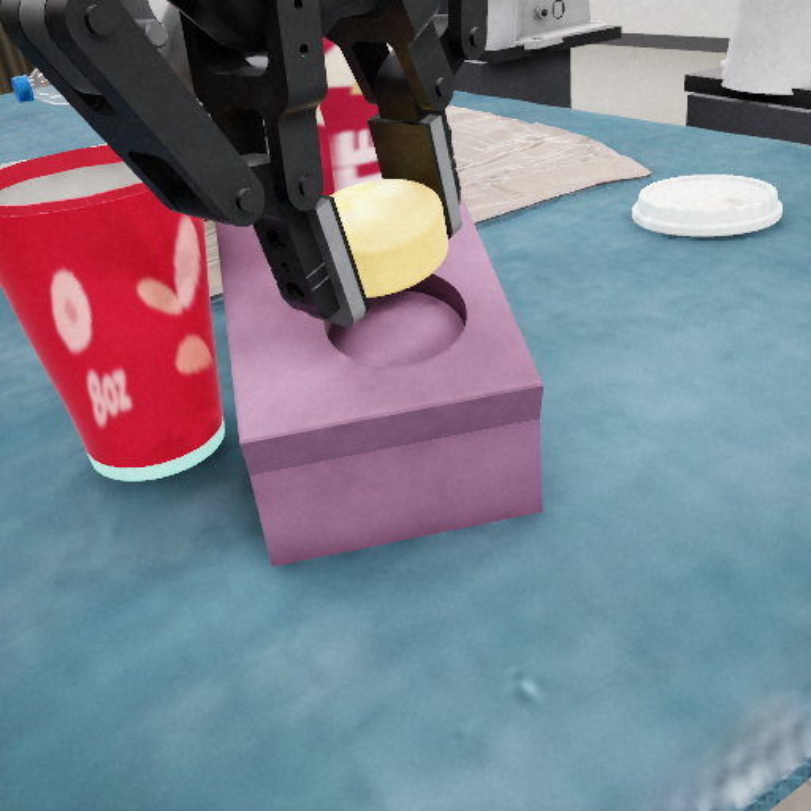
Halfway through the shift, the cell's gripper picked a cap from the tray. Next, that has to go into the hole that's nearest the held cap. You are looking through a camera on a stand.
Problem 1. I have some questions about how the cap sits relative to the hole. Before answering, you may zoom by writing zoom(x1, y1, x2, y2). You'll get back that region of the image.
zoom(270, 90, 540, 360)
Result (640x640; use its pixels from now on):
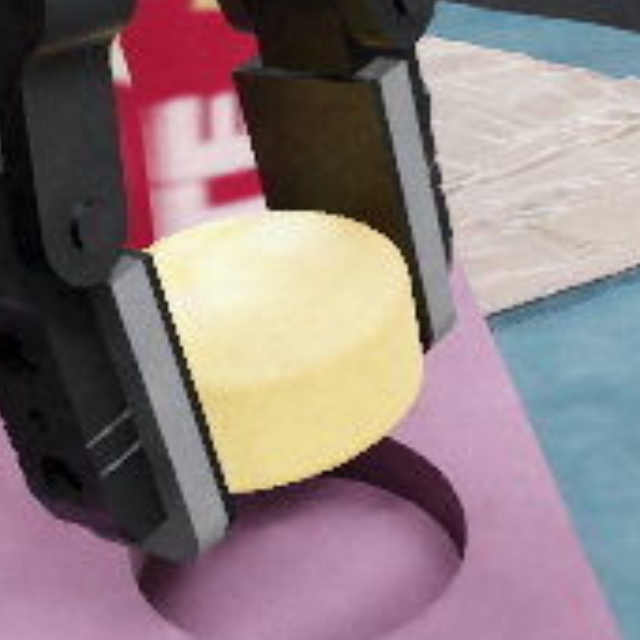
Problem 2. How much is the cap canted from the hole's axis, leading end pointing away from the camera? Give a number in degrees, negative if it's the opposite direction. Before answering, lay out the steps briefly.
If it were straight, the cap would be seen about 50° from end-on
It's seen about 58° from end-on
Its rear end leans 58 - 50 = 8° farther from the camera, so its leading end points closer to the camera
So: -8
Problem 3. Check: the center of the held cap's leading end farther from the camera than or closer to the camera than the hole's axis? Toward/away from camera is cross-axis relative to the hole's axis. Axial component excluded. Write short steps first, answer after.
Leading end at x=268, y=406, hole at x=297, y=533
Gap along the axis ≈ 19.9 mm
Pushed straight in, it lands at x=277, y=524
Its miss has a component of 10.6 px farther from the camera
Scale that way ≈ 5.35 px/mm
Offset = 10.6 / 5.35 = 2.0 mm
So: Farther
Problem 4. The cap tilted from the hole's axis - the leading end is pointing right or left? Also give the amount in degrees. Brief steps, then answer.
Leading end at x=268, y=406
10 mm back along its center line: x=252, y=336
If it were straight, that would be at x=262, y=341
The difference has a component of 10.4 px left
At about 8.35 px/mm, that's 10.4 / 8.35 = 1.2 mm
Its rear end leans asin(1.2 / 10) = 7° that way, so its leading end points right
So: Right, 7°
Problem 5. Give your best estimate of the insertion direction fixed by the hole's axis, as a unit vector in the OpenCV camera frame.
[0.04, 0.64, 0.77]
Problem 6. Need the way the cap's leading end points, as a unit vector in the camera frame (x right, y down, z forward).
[0.17, 0.72, 0.67]
